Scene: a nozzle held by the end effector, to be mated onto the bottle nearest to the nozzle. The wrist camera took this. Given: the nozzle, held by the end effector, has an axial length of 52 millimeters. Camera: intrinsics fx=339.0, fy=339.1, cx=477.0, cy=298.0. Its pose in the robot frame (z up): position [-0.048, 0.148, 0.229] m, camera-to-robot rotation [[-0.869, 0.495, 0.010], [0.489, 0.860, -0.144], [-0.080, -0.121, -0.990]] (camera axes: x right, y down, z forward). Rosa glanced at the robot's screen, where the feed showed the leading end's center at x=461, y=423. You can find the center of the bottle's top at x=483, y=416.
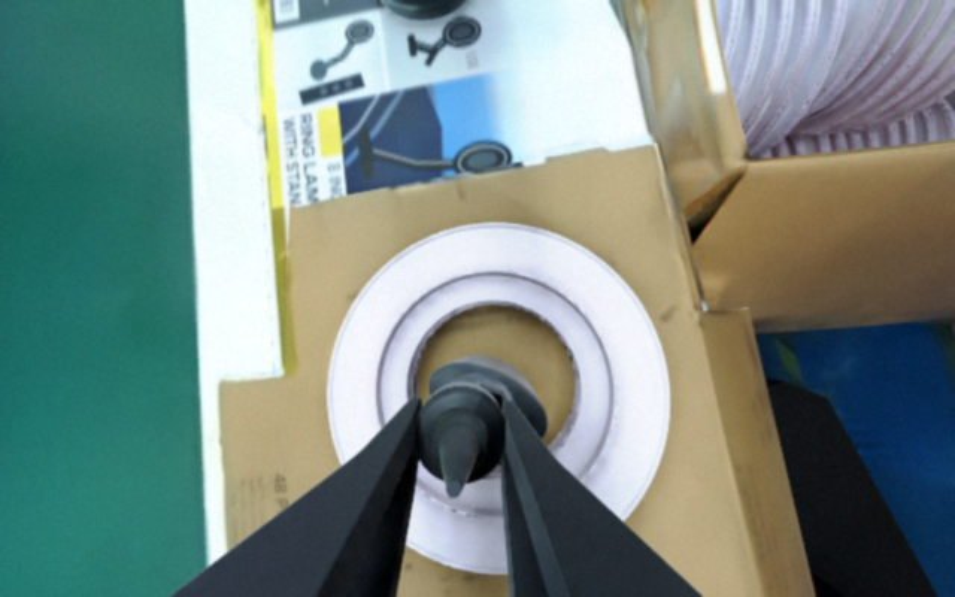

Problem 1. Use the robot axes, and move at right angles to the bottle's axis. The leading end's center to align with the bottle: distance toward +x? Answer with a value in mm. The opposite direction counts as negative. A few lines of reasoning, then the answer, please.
Move to the right ≈ 6.7 mm, along [-0.87, 0.49, 0.00]
Move toward the bottom of the picture ≈ -1.4 mm, along [0.49, 0.87, 0.00]
x: 6.7 × -0.87 + -1.4 × 0.49 = -6.5 mm
Answer: -6.5
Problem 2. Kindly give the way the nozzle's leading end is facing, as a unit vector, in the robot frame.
[0.10, -0.02, -0.99]
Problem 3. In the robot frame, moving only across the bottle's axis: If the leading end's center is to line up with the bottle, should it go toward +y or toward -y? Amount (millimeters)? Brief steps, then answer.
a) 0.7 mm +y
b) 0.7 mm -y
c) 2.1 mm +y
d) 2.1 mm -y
Move to the right ≈ 6.7 mm, along [-0.87, 0.49, 0.00]
Move toward the bottom of the picture ≈ -1.4 mm, along [0.49, 0.87, 0.00]
y: 6.7 × 0.49 + -1.4 × 0.87 = 2.1 mm
Answer: c
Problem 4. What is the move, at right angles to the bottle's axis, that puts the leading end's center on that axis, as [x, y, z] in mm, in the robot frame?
[-6.6, 2.1, 0.0]
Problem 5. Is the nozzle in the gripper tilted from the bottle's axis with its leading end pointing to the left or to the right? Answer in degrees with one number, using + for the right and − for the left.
-6
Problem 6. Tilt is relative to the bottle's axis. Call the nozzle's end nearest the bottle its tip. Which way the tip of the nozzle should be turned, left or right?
It should be turned to the right.
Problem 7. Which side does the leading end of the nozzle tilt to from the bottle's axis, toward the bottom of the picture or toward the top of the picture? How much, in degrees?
2° down
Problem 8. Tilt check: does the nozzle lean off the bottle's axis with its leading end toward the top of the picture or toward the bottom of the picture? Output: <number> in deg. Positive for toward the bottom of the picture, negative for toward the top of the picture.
2
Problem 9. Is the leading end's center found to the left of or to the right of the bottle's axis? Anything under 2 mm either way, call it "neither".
Left
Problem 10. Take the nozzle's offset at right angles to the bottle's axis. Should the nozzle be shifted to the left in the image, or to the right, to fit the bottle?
It should be shifted to the right.
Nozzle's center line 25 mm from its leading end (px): x=459, y=445
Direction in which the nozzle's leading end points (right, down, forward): [-0.02, 0.15, 0.99]
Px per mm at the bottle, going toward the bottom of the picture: 3.2
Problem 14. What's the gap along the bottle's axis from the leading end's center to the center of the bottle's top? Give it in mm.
Hard to tell from nearly end-on: roughly 1 to 14 mm. A side view would help.
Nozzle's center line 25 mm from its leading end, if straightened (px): x=449, y=448
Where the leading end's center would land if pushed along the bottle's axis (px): x=463, y=420
